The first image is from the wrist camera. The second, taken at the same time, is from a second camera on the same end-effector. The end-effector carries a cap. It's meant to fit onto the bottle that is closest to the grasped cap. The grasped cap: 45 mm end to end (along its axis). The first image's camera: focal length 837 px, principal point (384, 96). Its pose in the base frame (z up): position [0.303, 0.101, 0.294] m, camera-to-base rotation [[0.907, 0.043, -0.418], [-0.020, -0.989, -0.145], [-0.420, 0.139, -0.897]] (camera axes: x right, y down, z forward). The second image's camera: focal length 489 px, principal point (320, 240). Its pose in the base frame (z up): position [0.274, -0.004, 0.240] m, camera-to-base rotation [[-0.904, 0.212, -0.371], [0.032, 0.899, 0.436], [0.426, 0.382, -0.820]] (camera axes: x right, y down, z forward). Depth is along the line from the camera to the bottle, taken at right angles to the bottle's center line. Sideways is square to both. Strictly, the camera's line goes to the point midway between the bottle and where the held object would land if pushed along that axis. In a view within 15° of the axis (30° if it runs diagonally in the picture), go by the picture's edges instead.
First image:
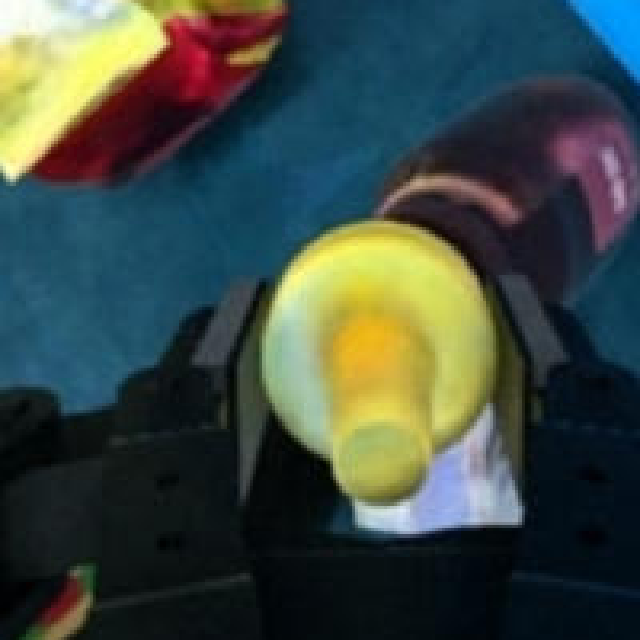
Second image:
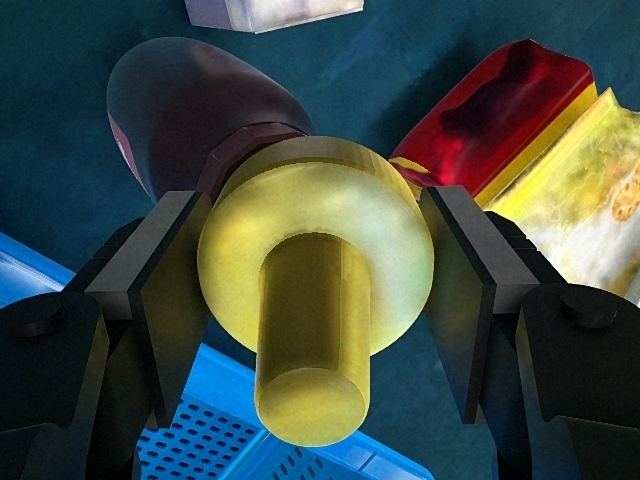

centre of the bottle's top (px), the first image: (417, 292)
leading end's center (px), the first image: (379, 326)
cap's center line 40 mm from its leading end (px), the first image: (381, 446)
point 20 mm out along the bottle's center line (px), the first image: (375, 331)
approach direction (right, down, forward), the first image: [0.42, -0.14, 0.90]
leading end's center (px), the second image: (316, 237)
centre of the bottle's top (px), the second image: (282, 208)
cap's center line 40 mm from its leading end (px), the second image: (312, 381)
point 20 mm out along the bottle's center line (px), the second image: (320, 243)
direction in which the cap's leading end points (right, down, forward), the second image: [0.01, -0.44, 0.90]
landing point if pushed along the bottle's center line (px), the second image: (283, 208)
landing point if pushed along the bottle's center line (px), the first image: (416, 292)

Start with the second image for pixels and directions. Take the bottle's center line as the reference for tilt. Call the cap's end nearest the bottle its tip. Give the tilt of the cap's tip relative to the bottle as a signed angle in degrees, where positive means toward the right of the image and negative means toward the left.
+26°

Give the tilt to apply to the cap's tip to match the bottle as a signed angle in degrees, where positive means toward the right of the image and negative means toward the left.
-26°

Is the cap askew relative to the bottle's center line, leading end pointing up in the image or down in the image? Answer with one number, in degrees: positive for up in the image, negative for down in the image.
1

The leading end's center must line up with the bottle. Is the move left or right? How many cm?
0.0 cm

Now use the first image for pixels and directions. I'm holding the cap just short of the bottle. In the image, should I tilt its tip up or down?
Down

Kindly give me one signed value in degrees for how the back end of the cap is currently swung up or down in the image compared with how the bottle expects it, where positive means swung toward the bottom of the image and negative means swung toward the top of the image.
+18°
